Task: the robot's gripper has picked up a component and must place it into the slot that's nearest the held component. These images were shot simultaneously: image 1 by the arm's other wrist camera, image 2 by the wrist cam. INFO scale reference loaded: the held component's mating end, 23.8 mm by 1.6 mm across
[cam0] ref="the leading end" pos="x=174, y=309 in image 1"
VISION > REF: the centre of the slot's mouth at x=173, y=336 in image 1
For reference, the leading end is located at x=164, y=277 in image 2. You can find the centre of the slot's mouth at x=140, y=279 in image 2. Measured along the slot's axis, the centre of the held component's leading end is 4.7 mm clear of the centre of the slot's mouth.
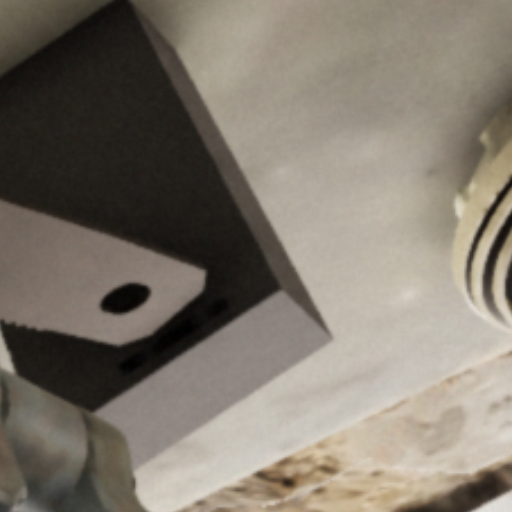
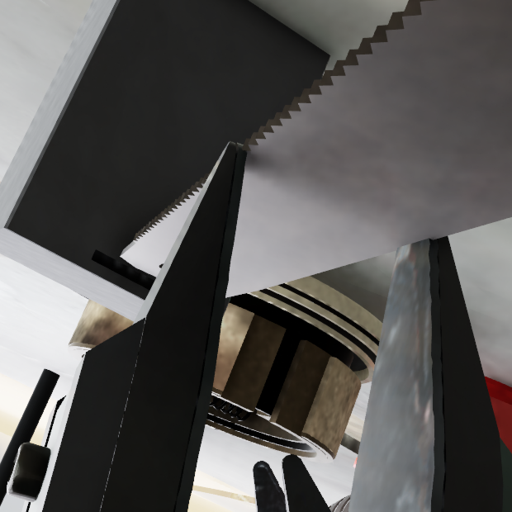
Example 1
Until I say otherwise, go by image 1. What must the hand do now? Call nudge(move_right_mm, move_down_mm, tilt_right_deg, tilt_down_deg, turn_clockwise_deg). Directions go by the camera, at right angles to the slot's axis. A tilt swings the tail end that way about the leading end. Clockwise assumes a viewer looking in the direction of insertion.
nudge(-2.6, 3.2, 10, -8, 1)
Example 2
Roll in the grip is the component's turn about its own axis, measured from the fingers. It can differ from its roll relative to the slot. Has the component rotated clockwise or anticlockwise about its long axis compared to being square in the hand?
clockwise
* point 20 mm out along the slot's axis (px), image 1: x=129, y=301
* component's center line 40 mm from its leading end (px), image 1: x=47, y=273
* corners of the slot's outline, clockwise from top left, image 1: x=117, y=365, x=223, y=295, x=229, y=307, x=122, y=377
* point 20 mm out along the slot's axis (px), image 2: x=176, y=274
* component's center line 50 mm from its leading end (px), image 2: x=217, y=250
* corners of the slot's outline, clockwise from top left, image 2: x=95, y=249, x=187, y=297, x=183, y=307, x=91, y=259
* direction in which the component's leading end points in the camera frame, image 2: [-0.23, 0.15, 0.96]
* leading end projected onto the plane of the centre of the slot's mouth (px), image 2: x=156, y=278
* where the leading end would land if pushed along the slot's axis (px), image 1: x=184, y=317
